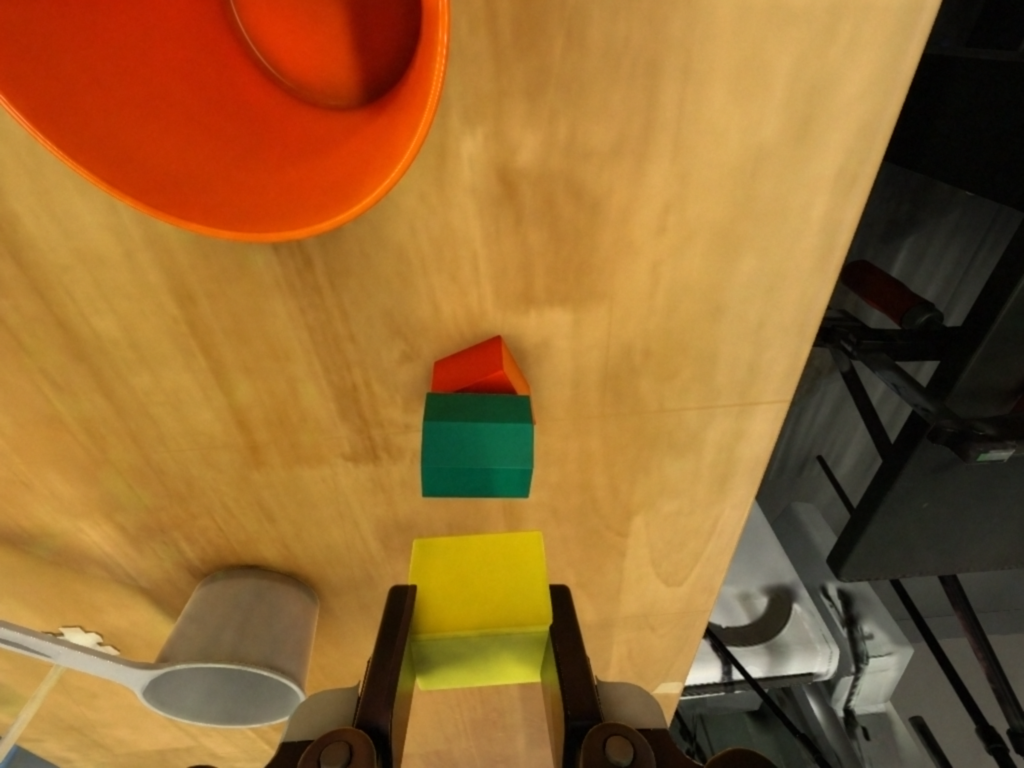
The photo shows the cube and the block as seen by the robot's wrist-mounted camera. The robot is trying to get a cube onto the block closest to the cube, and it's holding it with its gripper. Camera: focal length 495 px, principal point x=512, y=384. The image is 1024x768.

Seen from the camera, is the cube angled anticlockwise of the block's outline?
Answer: Yes
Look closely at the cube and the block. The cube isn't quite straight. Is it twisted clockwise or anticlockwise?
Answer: anticlockwise
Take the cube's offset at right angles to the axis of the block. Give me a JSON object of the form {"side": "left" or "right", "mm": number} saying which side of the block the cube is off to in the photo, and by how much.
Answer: {"side": "right", "mm": 2}
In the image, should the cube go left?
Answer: Yes
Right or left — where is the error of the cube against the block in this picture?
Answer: Right
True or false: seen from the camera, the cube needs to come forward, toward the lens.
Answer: False
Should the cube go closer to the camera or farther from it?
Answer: Farther
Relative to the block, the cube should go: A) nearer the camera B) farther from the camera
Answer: B
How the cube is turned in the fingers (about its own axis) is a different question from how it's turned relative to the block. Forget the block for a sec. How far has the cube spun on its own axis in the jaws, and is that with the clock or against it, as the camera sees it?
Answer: 6 degrees against the clock
